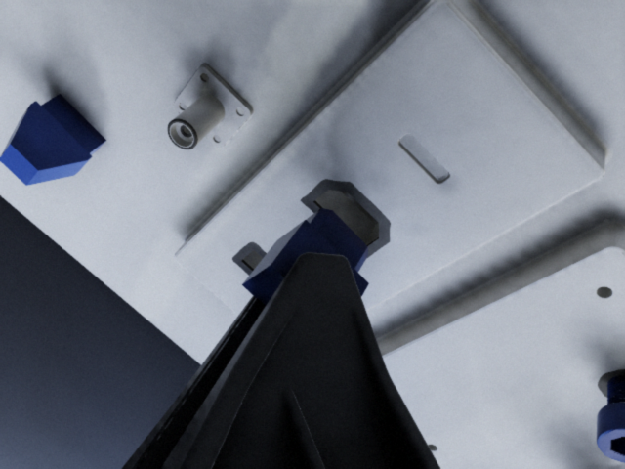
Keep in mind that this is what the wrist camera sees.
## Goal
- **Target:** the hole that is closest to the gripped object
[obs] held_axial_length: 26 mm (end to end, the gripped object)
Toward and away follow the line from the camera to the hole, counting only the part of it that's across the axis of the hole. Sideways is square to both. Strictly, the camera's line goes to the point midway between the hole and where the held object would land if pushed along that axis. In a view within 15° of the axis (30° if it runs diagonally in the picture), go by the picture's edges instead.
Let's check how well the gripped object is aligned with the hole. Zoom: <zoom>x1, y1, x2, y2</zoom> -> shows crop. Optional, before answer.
<zoom>280, 160, 410, 290</zoom>
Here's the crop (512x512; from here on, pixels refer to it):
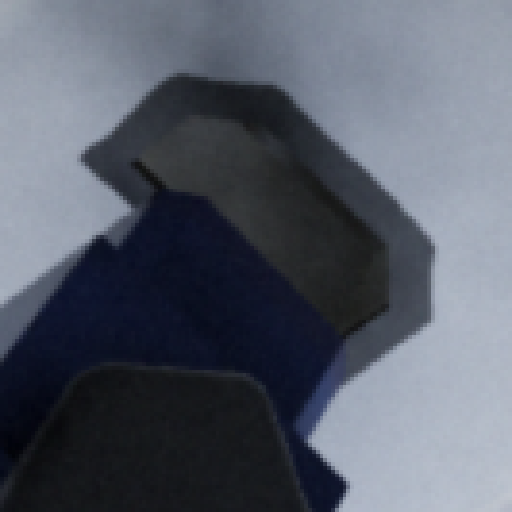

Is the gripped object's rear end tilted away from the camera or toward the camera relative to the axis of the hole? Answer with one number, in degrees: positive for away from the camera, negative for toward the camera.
+3.8

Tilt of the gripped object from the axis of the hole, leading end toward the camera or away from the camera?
Toward

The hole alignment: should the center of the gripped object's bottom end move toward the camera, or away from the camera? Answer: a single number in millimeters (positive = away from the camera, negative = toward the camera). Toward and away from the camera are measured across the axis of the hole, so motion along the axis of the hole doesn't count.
+2
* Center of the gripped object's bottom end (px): [236, 295]
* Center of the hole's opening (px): [273, 223]
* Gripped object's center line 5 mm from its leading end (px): [203, 344]
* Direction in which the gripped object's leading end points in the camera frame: [0.43, -0.59, 0.68]
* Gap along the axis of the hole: 10 mm
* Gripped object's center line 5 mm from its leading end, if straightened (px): [209, 343]
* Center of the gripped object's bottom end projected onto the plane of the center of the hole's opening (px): [284, 209]
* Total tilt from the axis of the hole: 5.1°
